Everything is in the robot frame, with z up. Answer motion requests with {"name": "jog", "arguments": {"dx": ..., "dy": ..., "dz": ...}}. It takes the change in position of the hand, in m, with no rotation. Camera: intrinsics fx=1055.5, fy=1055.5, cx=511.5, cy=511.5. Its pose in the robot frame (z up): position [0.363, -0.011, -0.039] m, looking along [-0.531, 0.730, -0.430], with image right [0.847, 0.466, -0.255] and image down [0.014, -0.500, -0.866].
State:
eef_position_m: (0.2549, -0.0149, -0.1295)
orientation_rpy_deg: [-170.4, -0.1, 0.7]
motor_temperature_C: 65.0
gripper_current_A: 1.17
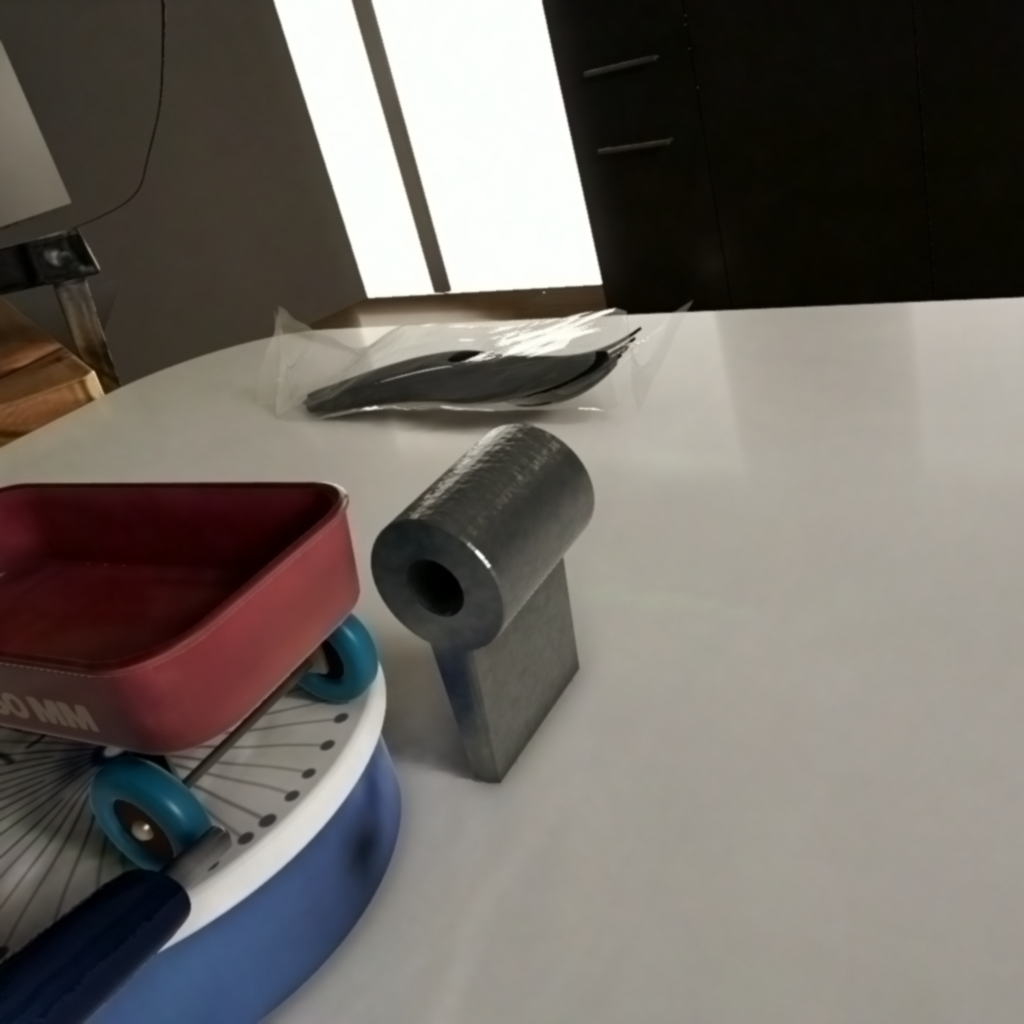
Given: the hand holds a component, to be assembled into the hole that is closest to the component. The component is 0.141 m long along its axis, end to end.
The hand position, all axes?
(0.2549, -0.0149, -0.1295)

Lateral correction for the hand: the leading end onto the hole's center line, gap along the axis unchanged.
{"name": "jog", "arguments": {"dx": -0.0028, "dy": 0.0000, "dz": 0.0004}}

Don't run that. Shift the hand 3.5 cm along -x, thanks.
{"name": "jog", "arguments": {"dx": -0.0350, "dy": 0.0000, "dz": 0.0000}}
